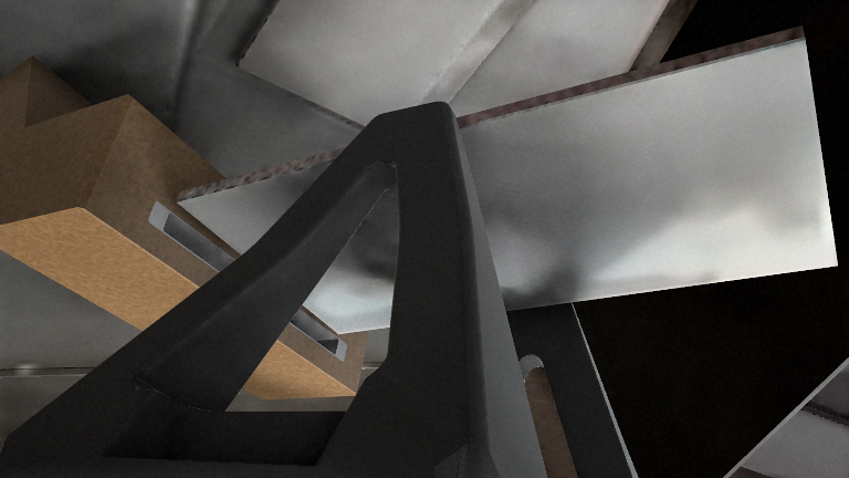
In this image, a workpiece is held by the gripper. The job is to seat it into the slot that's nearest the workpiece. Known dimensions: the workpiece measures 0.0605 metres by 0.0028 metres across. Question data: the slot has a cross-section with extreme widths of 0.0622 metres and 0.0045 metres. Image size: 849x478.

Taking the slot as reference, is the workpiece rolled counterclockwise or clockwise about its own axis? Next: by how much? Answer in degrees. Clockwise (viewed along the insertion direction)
Clockwise, 1°

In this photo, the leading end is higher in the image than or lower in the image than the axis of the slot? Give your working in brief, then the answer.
Leading end at (268, 271), slot at (262, 292)
Gap along the axis ≈ 2.2 mm
Pushed straight in, it lands at (261, 272)
Its miss has a component of 19.9 px up in the image
Scale that way ≈ 4.36 px/mm
Offset = 19.9 / 4.36 = 4.6 mm
Answer: Higher

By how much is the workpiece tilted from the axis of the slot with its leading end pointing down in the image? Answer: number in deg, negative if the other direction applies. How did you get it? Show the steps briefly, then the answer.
Leading end at (268, 271)
50 mm back along its center line: (466, 233)
If it were straight, that would be at (465, 242)
The difference has a component of 8.4 px up in the image
At about 5.03 px/mm, that's 8.4 / 5.03 = 1.7 mm
Its back end leans asin(1.7 / 50) = 2° that way, so its leading end points down in the image
Answer: 2

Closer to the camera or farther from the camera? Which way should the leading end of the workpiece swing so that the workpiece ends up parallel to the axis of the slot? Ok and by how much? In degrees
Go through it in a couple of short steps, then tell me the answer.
If it were straight, the workpiece would be seen about 50° from end-on
It's seen about 52° from end-on
Its back end leans 52 - 50 = 2° farther from the camera, so its leading end points closer to the camera
Answer: Farther, 2°

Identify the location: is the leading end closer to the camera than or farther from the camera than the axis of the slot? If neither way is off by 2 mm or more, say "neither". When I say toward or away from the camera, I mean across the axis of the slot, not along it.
neither
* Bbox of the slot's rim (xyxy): [162, 211, 338, 355]
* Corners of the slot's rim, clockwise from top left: (169, 211), (338, 339), (335, 355), (162, 230)
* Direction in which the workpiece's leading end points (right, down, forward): [-0.88, 0.17, 0.44]
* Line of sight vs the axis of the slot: 50°
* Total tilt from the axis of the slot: 3°
